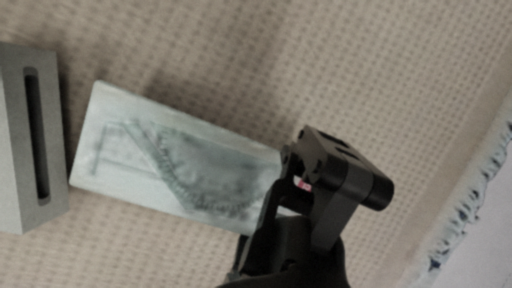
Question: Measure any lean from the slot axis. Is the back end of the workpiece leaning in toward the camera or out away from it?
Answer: away
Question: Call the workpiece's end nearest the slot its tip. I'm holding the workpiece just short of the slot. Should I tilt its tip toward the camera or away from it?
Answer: Away from the camera.
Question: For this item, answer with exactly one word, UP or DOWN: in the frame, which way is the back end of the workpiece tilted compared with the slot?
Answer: DOWN
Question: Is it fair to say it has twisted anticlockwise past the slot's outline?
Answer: Yes
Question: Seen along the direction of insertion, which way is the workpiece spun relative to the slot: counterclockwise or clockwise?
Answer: It's spun counterclockwise.
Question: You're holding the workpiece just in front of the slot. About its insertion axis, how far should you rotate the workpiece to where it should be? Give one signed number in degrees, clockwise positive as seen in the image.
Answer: +4°
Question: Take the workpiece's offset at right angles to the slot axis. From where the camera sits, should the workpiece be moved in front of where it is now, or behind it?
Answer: in front
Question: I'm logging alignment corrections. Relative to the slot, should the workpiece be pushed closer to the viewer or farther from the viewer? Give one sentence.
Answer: It should be pushed closer to the viewer.
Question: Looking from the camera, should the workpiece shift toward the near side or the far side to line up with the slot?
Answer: Near side
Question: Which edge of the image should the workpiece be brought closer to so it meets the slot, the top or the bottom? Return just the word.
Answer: bottom
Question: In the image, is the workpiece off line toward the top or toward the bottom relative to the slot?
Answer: Toward the top
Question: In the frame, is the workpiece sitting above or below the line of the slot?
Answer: Above
